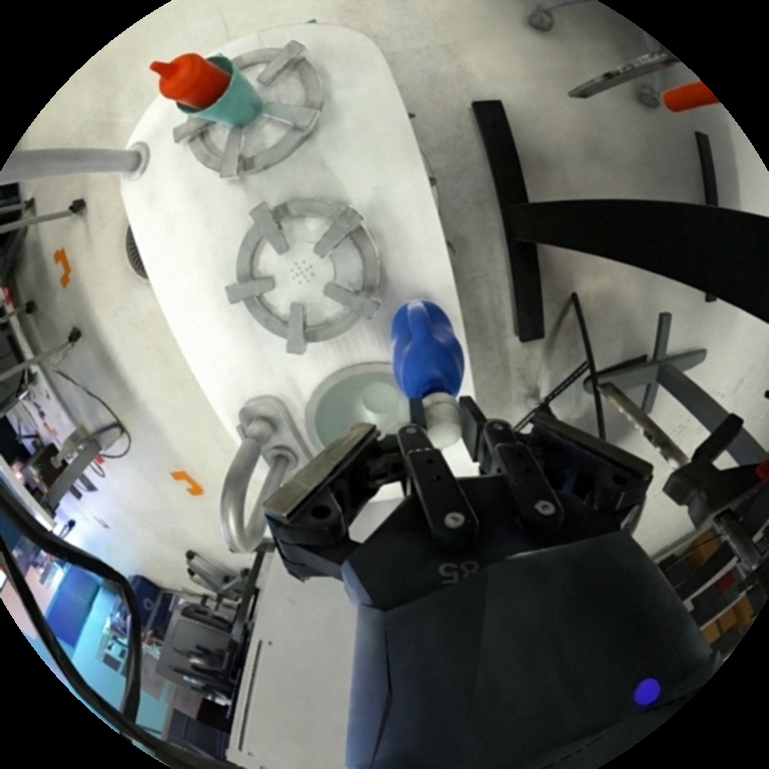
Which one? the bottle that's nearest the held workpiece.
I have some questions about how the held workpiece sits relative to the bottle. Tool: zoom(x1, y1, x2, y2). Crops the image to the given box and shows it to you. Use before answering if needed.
zoom(370, 340, 480, 450)
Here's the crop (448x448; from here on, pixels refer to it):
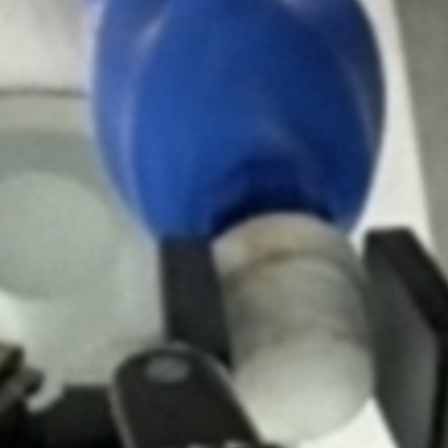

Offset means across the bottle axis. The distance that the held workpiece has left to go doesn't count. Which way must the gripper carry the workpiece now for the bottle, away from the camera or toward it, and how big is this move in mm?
Toward the camera, 2 mm.

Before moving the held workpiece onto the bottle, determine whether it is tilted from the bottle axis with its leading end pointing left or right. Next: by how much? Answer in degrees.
1° left

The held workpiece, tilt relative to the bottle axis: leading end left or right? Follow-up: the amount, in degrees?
1° left
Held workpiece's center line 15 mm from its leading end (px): [293, 348]
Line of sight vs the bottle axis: 34°
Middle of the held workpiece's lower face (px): [278, 284]
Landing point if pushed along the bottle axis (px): [271, 252]
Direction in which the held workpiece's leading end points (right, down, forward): [0.01, -0.50, 0.87]
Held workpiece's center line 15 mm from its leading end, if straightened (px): [292, 349]
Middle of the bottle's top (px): [270, 240]
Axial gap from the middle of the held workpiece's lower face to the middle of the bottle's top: 8 mm
